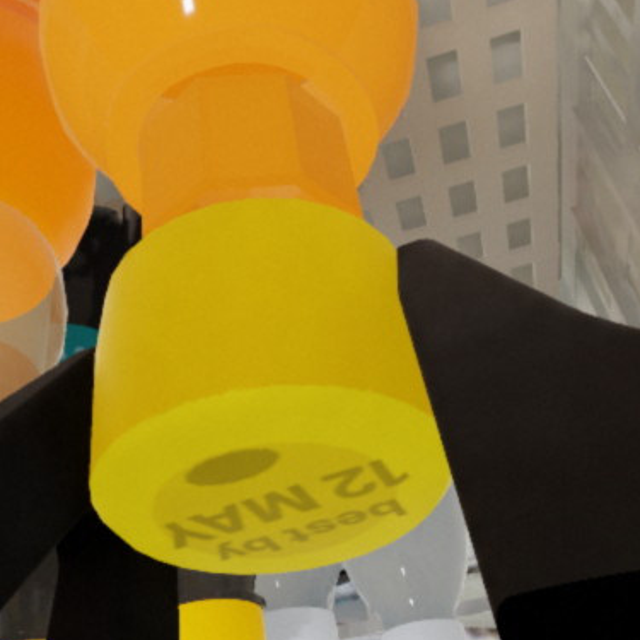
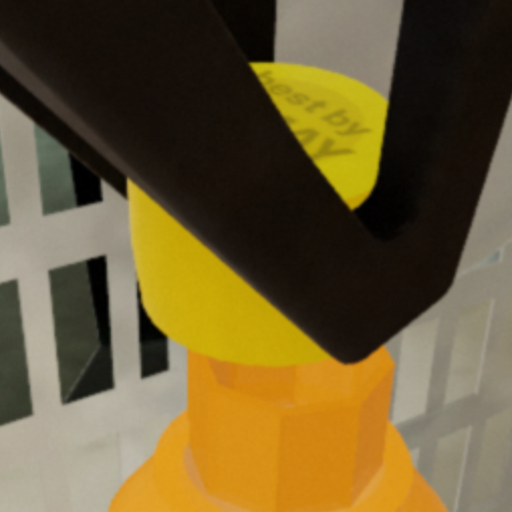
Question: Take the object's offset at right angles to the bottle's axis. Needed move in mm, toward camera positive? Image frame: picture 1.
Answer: -2.6 mm
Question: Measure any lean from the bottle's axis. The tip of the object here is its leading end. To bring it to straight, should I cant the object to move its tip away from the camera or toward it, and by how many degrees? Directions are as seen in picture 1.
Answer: Tip toward the camera, 3°
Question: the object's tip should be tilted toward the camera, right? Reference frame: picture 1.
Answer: yes
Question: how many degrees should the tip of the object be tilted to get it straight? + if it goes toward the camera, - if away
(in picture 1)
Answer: +3°
